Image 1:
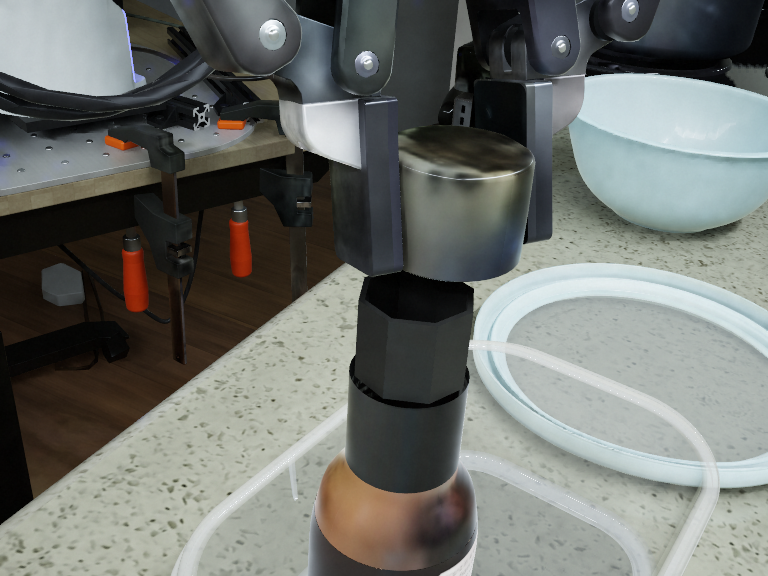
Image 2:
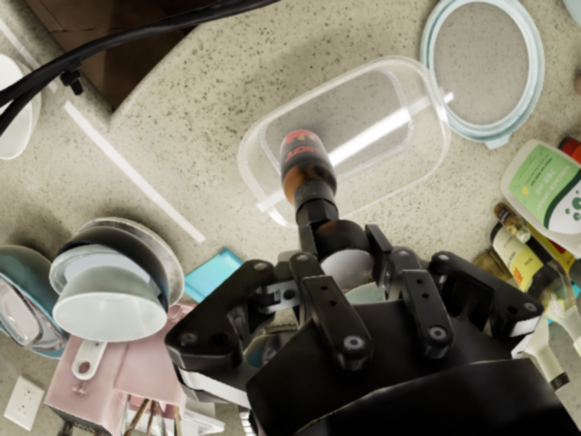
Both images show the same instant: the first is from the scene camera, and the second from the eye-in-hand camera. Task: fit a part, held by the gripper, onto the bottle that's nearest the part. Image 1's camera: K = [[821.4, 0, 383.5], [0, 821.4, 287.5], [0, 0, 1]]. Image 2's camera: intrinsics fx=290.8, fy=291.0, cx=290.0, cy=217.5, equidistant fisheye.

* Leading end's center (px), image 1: (448, 248)
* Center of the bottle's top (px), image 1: (417, 294)
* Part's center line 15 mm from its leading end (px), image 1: (454, 189)
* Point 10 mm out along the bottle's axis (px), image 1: (421, 256)
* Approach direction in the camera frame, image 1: [-0.06, 0.86, 0.50]
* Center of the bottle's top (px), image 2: (321, 236)
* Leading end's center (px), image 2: (338, 242)
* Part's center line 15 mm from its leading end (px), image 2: (342, 259)
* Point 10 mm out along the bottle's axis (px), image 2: (323, 246)
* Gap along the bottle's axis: 9.4 mm
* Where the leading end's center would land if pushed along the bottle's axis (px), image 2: (335, 232)
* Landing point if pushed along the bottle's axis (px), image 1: (444, 283)
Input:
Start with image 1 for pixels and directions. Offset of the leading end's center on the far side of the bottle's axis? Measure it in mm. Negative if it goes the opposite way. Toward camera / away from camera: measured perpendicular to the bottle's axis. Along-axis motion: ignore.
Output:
6.5
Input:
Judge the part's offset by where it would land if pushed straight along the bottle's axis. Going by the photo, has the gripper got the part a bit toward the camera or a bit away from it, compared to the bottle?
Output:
A bit away from the camera, 6.5 mm.
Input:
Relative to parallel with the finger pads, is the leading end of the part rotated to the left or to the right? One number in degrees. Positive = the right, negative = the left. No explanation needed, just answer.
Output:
-1
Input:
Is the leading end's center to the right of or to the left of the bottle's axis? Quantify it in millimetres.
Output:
6.0 mm right
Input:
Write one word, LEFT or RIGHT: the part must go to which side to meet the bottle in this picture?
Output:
LEFT
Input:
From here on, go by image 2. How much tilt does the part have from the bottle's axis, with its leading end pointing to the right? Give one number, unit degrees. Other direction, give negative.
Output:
0
